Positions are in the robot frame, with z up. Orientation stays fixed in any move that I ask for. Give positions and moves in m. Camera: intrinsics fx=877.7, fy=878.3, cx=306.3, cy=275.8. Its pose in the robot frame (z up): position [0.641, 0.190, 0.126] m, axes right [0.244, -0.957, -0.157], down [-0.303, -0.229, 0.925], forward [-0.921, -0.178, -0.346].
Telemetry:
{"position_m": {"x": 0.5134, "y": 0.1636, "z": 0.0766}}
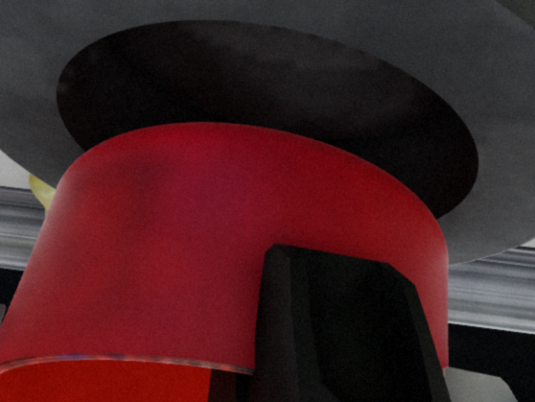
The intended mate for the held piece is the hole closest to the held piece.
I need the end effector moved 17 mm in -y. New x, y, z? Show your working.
Now at {"x": 0.5134, "y": 0.1636, "z": 0.0766}
Move by {"x": 0.0000, "y": -0.0170, "z": 0.0000}
x: 0.5134 + 0.0000 = 0.5134
y: 0.1636 - 0.0170 = 0.1466
z: 0.0766 + 0.0000 = 0.0766
Answer: {"x": 0.5134, "y": 0.1466, "z": 0.0766}
